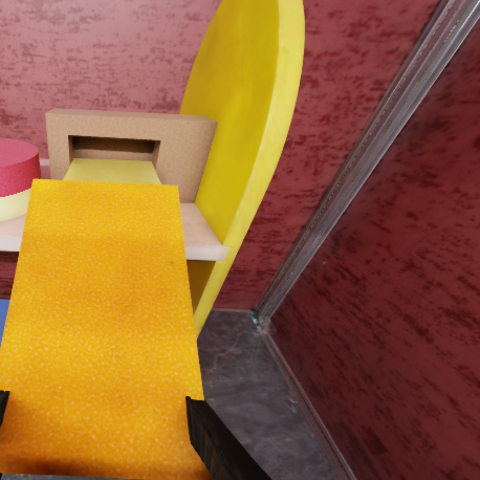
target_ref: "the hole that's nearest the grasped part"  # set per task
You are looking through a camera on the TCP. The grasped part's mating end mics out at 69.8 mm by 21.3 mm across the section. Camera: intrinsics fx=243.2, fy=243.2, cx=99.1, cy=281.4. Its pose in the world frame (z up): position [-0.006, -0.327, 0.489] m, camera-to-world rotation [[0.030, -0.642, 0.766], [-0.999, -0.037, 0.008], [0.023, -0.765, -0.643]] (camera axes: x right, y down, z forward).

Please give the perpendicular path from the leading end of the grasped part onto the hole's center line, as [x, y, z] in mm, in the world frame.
[0.0, -5.7, 2.2]

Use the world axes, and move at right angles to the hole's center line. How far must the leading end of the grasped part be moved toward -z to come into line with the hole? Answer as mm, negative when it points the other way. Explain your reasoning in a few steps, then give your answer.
Move to the right ≈ 5.7 mm, along [0.00, -1.00, 0.02]
Move toward the bottom of the picture ≈ -2.1 mm, along [0.00, -0.02, -1.00]
z: 5.7 × 0.02 + -2.1 × -1.0 = 2.2 mm
Answer: -2.2

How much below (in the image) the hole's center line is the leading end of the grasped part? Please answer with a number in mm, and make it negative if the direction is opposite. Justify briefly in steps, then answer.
Leading end at (104, 197), hole at (113, 153)
Gap along the axis ≈ 86.7 mm
Pushed straight in, it lands at (106, 156)
Its miss has a component of 2.9 px toward the bottom of the picture
Scale that way ≈ 1.39 px/mm
Offset = 2.9 / 1.39 = 2.1 mm
Answer: 2.1

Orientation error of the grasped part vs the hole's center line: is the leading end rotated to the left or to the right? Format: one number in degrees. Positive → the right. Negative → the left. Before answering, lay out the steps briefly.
Leading end at (104, 197)
50 mm back along its center line: (101, 285)
If it were straight, that would be at (103, 249)
The difference has a component of 1.7 px to the left
At about 2.49 px/mm, that's 1.7 / 2.49 = 0.7 mm
Its tail end leans asin(0.7 / 50) = 1° that way, so its leading end points to the right
Answer: 1

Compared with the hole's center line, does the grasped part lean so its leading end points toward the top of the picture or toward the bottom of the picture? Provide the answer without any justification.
Up

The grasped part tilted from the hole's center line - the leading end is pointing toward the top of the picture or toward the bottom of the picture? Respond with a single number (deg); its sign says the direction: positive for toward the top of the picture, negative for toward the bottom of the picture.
26

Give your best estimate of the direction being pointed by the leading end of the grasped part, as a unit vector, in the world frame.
[0.90, 0.00, 0.44]

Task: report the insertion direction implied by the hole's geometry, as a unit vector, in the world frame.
[1.00, 0.00, 0.00]

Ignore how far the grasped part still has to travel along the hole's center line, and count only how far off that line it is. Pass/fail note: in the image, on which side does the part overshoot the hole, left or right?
Left

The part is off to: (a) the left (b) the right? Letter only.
a

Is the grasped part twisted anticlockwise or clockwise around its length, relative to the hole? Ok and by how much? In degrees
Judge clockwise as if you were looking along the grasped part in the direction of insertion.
1° anticlockwise

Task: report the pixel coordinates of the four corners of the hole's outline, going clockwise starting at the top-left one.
(68, 135), (161, 139), (155, 170), (69, 166)

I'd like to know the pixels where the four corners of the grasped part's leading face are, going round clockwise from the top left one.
(33, 178), (178, 184), (166, 213), (42, 208)

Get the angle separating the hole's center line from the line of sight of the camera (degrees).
12

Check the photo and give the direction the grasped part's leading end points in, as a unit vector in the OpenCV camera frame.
[0.04, -0.91, 0.40]

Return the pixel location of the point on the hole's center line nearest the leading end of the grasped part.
(115, 193)
